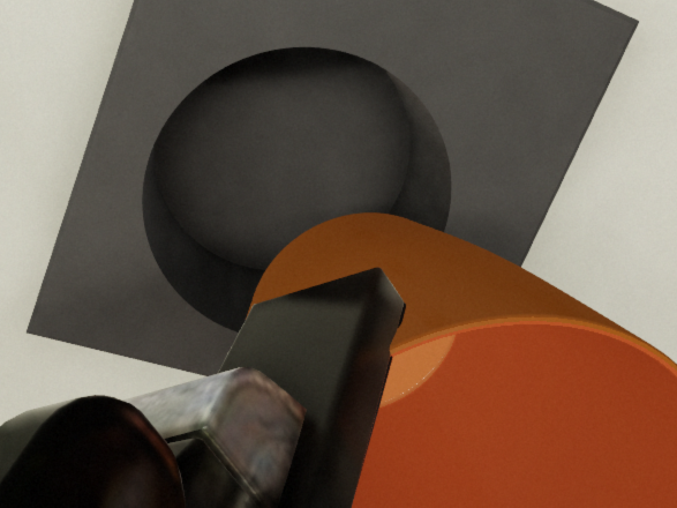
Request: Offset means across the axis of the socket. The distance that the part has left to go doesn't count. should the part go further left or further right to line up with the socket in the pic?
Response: further left
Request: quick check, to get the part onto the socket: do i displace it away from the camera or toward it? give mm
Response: toward the camera, 30 mm
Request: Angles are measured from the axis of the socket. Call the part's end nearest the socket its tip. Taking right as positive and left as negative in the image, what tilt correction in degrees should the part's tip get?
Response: 2°
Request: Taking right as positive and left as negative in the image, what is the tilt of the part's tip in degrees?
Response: -2°
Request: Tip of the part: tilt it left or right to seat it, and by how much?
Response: Right by 2°
